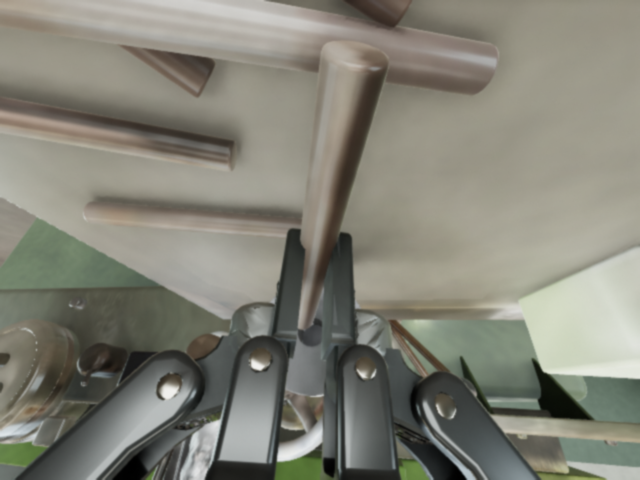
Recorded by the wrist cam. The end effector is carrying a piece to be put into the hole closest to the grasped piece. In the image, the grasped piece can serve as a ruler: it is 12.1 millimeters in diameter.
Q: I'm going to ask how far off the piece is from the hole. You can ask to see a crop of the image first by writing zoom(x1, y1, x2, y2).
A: zoom(240, 280, 340, 380)
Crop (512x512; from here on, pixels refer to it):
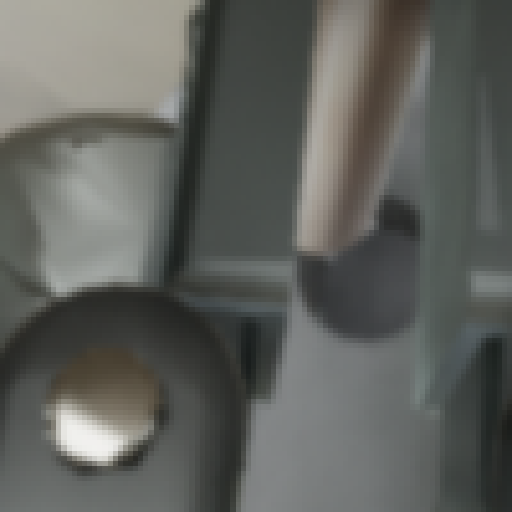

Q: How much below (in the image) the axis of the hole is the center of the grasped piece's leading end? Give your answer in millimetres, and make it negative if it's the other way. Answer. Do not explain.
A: -4

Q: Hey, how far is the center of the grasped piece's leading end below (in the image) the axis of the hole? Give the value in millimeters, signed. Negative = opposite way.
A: -4

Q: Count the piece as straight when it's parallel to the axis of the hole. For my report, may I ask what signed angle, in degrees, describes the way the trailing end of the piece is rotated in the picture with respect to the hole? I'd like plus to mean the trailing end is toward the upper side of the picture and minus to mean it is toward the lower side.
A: +6°

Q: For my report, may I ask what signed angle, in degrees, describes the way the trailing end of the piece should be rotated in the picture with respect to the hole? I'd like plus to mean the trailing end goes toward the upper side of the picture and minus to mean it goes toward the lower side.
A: -6°
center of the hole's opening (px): [366, 264]
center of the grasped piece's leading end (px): [319, 200]
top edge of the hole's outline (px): [368, 191]
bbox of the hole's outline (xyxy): [295, 191, 438, 340]
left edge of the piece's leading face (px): [261, 197]
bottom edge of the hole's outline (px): [365, 341]
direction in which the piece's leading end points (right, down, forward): [-0.13, 0.60, 0.79]
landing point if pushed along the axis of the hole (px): [332, 225]
